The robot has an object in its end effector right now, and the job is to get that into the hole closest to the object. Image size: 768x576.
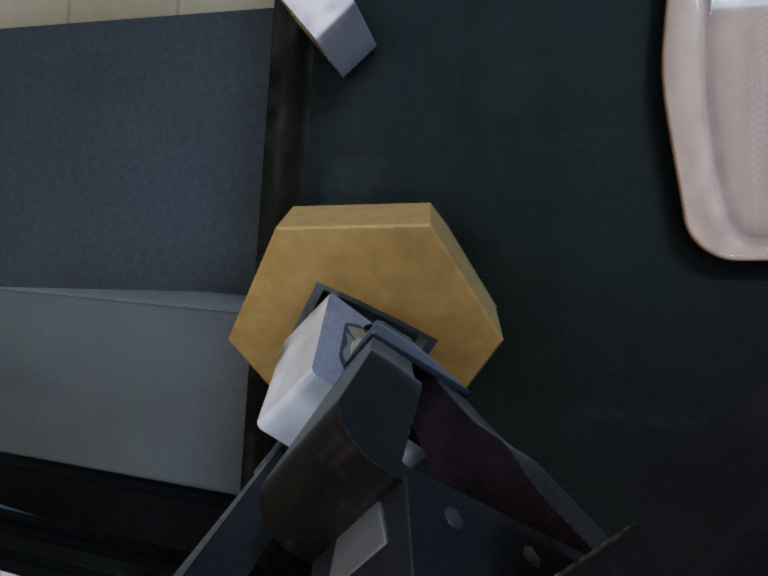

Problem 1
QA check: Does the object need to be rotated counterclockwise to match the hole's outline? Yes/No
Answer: Yes
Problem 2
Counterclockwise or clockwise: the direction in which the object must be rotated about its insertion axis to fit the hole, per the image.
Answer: counterclockwise
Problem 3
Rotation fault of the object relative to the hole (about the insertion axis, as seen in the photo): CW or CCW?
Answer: CW
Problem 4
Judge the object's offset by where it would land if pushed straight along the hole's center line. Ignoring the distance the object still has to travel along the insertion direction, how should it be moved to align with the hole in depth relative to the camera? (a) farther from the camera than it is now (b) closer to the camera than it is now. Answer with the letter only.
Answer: a
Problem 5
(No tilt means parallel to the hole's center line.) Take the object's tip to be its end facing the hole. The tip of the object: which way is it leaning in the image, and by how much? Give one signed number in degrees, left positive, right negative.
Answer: 4.1°
